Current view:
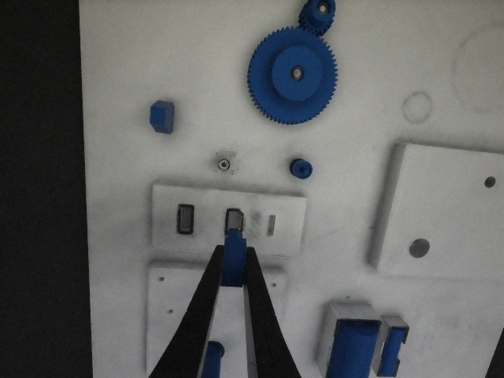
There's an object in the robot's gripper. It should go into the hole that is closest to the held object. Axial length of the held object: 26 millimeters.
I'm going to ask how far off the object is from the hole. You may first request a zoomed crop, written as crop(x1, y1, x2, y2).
crop(180, 160, 310, 290)
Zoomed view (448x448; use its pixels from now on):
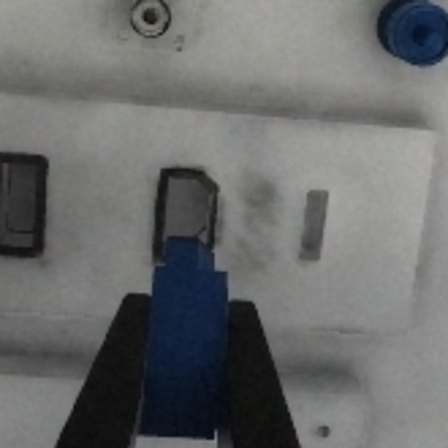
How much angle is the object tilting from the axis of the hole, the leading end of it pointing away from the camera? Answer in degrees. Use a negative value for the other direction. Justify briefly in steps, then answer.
Leading end at (187, 276)
20 mm back along its center line: (183, 358)
If it were straight, that would be at (187, 330)
The difference has a component of 31.1 px away from the camera
At about 5.82 px/mm, that's 31.1 / 5.82 = 5.3 mm
Its tail end leans asin(5.3 / 20) = 15° that way, so its leading end points towards the camera
Answer: -15
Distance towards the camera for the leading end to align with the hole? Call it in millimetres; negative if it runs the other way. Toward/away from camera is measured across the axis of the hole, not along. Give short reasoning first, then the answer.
Leading end at (187, 276), hole at (187, 218)
Gap along the axis ≈ 37.0 mm
Pushed straight in, it lands at (187, 206)
Its miss has a component of 11.8 px towards the camera
Scale that way ≈ 4.27 px/mm
Offset = 11.8 / 4.27 = 2.8 mm
Answer: -2.8
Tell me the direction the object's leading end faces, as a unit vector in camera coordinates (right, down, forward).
[-0.03, -0.47, 0.88]
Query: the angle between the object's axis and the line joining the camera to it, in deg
40
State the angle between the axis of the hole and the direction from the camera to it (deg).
20
